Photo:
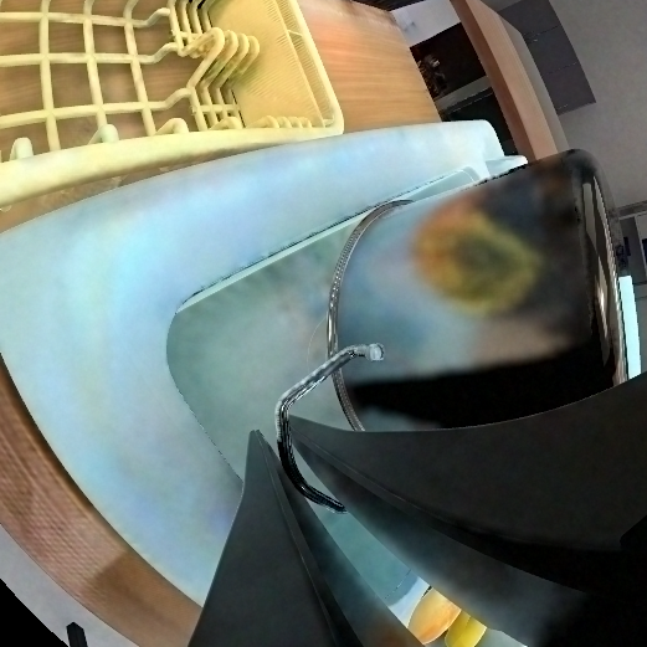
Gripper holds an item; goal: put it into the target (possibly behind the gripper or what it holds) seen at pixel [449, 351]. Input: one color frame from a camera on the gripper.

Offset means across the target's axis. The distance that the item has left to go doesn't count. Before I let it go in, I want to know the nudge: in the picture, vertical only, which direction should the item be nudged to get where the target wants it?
Down

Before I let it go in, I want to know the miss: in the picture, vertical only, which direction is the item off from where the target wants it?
Up

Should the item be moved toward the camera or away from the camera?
away from the camera

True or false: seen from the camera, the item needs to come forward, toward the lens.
False

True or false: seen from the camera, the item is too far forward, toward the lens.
True
